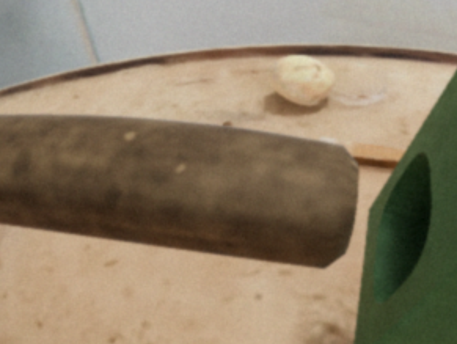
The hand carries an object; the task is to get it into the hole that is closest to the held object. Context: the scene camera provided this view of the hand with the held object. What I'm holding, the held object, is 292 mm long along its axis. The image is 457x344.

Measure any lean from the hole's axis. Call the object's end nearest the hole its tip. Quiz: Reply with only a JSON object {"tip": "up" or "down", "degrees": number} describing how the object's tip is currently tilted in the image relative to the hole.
{"tip": "up", "degrees": 10}

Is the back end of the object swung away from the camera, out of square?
Yes

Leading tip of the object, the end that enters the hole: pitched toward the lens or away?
Toward the lens

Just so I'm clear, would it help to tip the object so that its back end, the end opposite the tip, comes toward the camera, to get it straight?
Yes
